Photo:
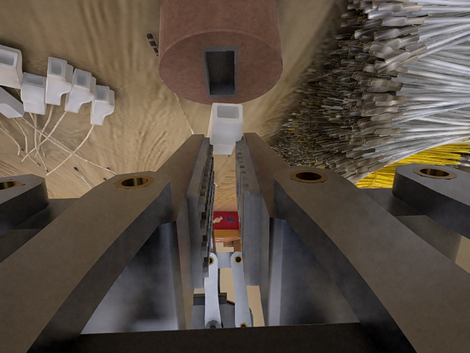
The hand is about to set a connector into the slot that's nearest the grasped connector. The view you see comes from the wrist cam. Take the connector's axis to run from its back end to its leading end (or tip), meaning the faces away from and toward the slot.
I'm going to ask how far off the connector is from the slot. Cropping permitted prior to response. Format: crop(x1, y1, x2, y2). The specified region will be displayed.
crop(140, 0, 320, 180)
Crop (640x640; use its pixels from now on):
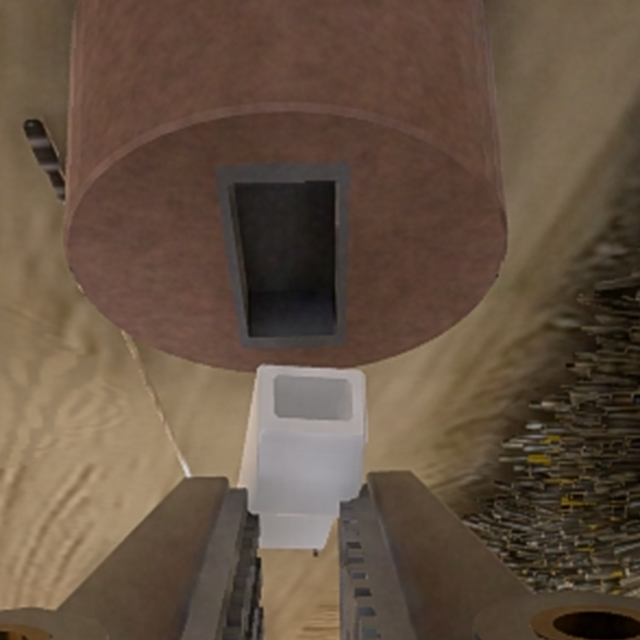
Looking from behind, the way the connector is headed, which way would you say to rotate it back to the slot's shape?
Counterclockwise.
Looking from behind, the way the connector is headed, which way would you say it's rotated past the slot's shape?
Clockwise.
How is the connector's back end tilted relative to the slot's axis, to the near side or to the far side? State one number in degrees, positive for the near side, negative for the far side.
3
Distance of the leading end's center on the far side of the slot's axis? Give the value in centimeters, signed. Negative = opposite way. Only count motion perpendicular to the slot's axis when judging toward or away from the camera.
0.0
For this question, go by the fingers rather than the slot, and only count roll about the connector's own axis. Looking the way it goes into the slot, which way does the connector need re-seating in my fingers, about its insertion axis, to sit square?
Counterclockwise
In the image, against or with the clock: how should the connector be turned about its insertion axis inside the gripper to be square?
against the clock
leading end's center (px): [293, 437]
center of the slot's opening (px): [288, 268]
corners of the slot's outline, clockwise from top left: [226, 183], [339, 180], [337, 335], [248, 337]
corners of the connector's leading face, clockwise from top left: [257, 361], [365, 368], [322, 496], [235, 493]
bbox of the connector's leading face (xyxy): [235, 361, 365, 496]
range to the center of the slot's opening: 12.0 cm
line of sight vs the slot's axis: 56°
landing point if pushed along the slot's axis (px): [289, 270]
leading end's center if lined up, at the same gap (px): [292, 435]
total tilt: 3°
